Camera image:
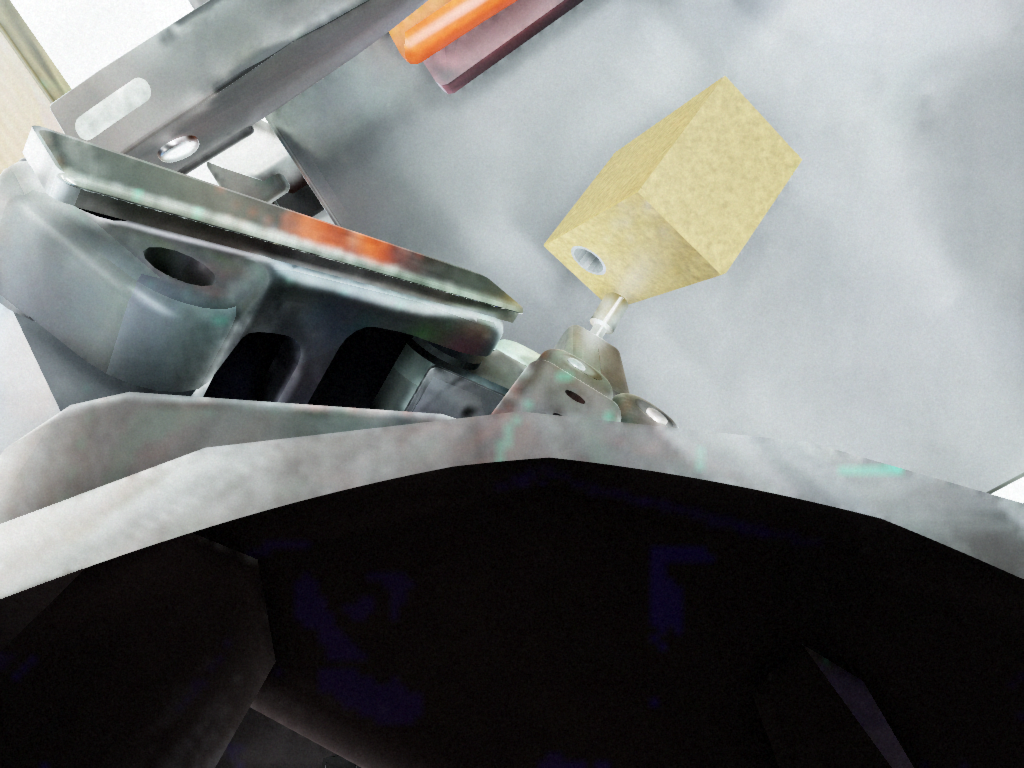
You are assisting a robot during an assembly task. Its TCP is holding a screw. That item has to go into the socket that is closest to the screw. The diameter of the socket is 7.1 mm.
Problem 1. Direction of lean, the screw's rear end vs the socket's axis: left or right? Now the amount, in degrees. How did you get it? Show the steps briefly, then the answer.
Leading end at (617, 299)
10 mm back along its center line: (594, 336)
If it were straight, that would be at (592, 334)
The difference has a component of 3.2 px right
At about 4.77 px/mm, that's 3.2 / 4.77 = 0.7 mm
Its rear end leans asin(0.7 / 10) = 4° that way, so its leading end points left
Answer: Right, 4°
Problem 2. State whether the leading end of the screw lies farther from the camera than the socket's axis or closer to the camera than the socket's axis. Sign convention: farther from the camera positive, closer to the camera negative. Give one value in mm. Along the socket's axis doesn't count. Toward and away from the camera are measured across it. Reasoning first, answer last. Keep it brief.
Leading end at (617, 299), socket at (588, 260)
Gap along the axis ≈ 0.8 mm
Pushed straight in, it lands at (619, 296)
Its miss has a component of 10.8 px farther from the camera
Scale that way ≈ 2.15 px/mm
Offset = 10.8 / 2.15 = 5.0 mm
Answer: 5.0
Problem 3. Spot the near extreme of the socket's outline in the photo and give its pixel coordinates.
(592, 253)
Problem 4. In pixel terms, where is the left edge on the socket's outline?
(574, 250)
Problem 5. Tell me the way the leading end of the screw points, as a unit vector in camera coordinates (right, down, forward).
[0.52, -0.81, 0.27]
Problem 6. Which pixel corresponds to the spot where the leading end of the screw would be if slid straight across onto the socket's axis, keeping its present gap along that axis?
(586, 263)
